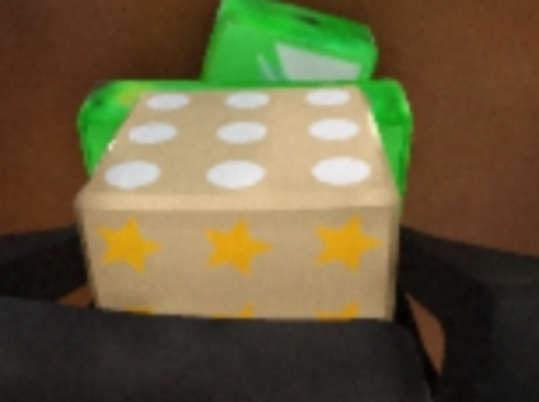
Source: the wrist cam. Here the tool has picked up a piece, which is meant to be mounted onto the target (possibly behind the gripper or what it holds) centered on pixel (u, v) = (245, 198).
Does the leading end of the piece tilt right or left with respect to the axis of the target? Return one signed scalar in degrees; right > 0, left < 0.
+1
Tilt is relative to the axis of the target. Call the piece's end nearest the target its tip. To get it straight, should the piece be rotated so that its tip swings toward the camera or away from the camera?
Toward the camera
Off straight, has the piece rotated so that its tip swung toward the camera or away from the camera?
Away from the camera
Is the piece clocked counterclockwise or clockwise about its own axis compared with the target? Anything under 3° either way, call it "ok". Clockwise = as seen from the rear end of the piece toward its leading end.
ok
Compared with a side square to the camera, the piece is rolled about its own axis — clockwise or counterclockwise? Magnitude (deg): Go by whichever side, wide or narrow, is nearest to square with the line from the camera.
8° counterclockwise
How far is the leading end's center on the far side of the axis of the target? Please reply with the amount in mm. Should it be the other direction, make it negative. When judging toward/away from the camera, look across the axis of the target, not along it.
-8.1
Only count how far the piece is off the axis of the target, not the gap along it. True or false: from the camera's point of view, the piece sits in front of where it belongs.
True
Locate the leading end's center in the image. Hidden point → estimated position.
x=255, y=187
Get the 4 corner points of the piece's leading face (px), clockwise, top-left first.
x=139, y=90, x=362, y=84, x=359, y=268, x=162, y=271
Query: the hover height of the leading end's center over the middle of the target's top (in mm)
5.3
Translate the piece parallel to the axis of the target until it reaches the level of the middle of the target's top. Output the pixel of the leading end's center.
x=256, y=174
